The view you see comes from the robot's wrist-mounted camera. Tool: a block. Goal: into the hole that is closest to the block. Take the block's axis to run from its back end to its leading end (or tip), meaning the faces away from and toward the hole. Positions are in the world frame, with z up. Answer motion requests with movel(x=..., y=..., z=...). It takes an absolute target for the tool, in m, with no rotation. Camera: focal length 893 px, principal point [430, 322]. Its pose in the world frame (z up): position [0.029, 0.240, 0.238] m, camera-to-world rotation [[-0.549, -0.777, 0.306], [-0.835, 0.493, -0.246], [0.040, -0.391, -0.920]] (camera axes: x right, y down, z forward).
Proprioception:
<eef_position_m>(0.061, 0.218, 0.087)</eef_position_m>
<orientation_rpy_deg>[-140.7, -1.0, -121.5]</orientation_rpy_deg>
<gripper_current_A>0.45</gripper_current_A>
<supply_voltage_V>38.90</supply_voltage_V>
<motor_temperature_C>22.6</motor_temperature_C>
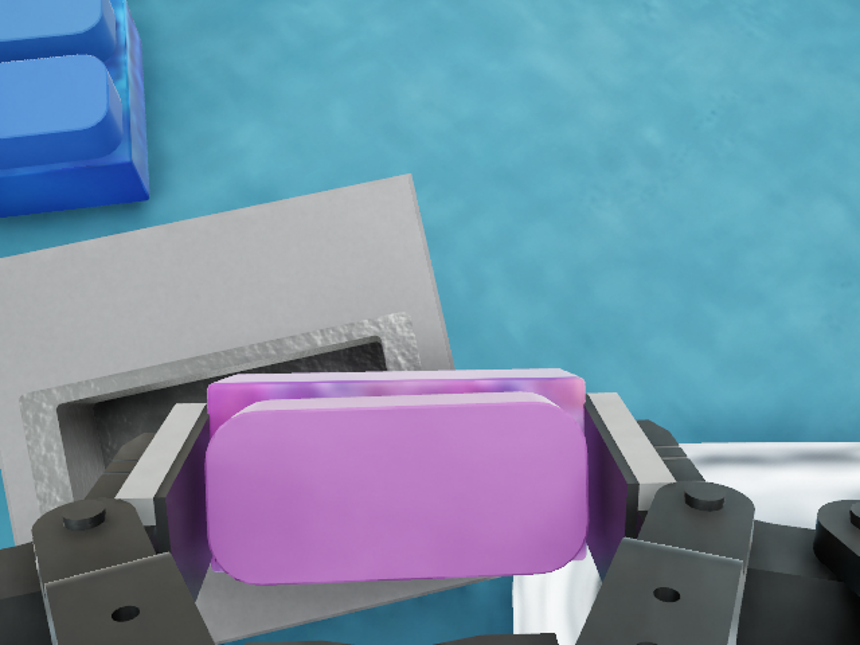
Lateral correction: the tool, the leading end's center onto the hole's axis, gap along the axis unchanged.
movel(x=0.078, y=0.245, z=0.087)
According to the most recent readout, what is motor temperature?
22.6 C
